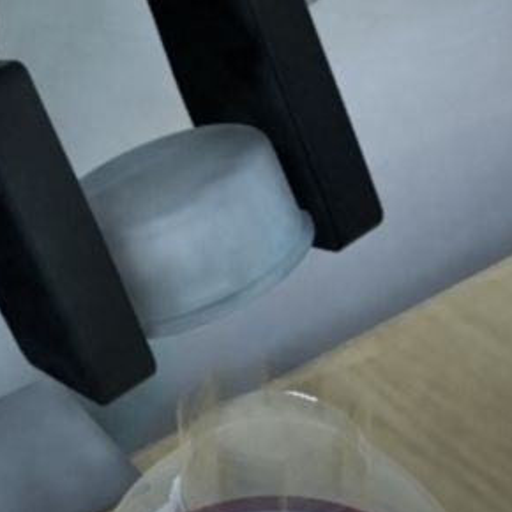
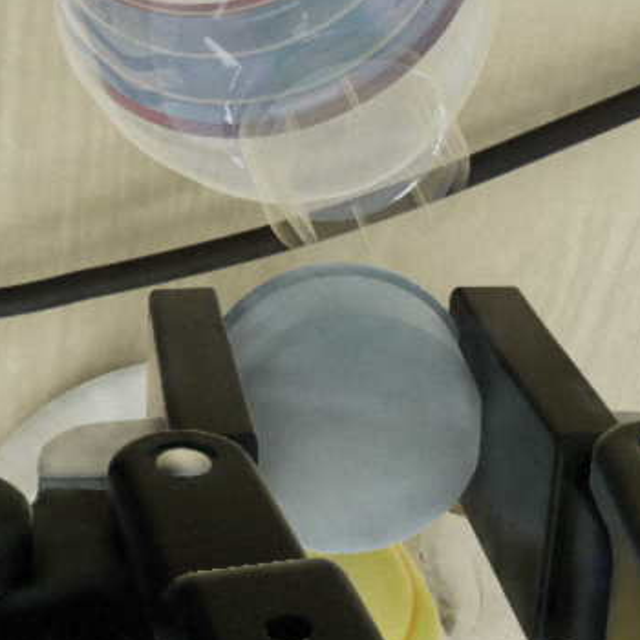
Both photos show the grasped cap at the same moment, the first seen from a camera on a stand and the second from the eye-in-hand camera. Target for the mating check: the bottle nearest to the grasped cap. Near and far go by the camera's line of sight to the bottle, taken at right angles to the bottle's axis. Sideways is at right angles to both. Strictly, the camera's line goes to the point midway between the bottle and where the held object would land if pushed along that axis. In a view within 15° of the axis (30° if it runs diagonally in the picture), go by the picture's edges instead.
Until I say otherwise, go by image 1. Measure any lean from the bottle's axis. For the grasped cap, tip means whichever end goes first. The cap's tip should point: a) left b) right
a

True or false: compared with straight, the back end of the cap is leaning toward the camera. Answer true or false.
false

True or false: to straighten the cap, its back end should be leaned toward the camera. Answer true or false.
true

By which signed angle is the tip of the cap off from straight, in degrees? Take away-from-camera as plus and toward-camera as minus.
-13°

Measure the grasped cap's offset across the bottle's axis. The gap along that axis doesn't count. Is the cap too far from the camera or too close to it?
Too close to the camera, by 8.8 mm.

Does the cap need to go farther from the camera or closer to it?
Farther from the camera, by 8.8 mm.

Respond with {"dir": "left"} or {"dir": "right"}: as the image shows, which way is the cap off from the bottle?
{"dir": "left"}
